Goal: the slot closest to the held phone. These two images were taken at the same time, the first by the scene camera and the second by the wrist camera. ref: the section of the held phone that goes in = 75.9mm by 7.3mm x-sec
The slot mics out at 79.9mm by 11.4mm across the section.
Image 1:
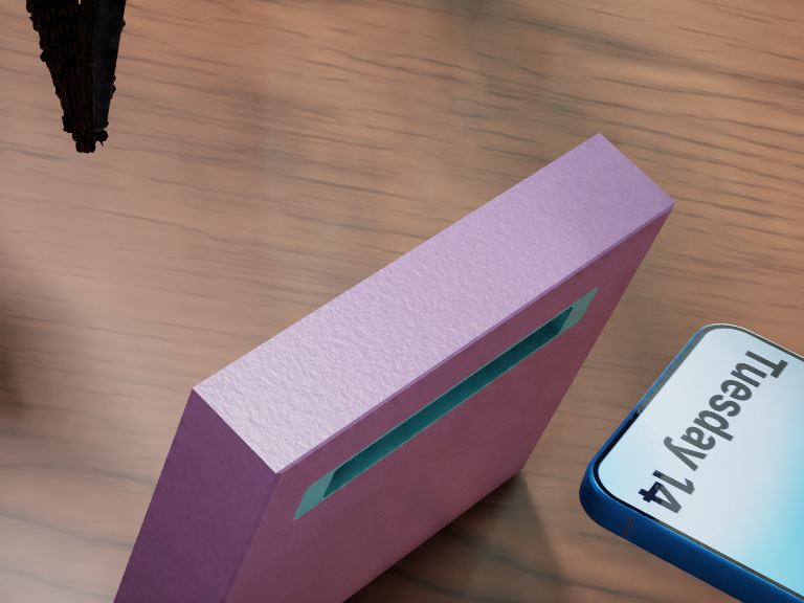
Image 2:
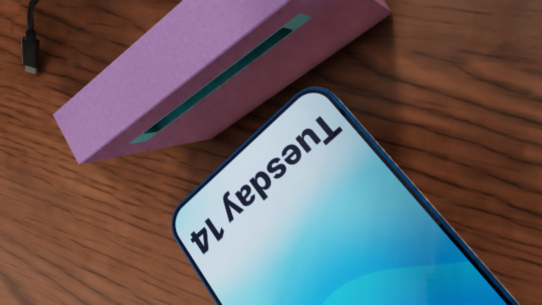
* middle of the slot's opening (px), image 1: (453, 398)
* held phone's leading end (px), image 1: (641, 403)
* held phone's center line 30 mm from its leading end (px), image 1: (769, 469)
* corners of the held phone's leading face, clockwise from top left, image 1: (705, 319), (695, 344), (571, 495), (581, 468)
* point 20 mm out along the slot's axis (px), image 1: (516, 460)
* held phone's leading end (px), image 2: (239, 150)
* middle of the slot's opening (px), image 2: (214, 84)
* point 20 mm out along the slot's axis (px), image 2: (237, 125)
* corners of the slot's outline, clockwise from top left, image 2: (142, 133), (283, 27), (293, 30), (158, 131)
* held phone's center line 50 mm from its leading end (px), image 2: (326, 267)
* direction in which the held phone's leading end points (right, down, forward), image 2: [-0.57, -0.74, 0.34]
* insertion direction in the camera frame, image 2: [-0.49, -0.86, 0.10]
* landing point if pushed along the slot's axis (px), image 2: (193, 68)
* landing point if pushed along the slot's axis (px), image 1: (527, 294)

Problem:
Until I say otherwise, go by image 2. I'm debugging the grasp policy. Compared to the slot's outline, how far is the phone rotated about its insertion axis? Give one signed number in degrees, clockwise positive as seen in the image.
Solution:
8.8°

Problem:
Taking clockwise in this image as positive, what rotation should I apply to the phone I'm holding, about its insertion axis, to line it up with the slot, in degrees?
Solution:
-8.8°

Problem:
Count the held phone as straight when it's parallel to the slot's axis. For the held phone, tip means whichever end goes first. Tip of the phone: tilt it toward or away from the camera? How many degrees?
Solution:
Toward, 14.6°

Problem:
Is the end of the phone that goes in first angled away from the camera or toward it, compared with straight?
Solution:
away

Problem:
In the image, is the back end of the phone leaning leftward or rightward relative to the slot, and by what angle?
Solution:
Rightward, 6.7°

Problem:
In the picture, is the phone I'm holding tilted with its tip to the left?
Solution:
Yes

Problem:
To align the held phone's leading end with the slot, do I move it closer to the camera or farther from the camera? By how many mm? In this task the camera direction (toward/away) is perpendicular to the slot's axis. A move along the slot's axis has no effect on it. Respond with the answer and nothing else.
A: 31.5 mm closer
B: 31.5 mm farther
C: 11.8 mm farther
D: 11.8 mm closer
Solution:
B

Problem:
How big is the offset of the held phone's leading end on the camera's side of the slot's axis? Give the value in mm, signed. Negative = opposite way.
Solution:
31.5

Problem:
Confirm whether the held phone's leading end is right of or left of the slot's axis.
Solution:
left

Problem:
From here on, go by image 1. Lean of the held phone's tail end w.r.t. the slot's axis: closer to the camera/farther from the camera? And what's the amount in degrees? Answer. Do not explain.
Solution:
farther, 0.4°
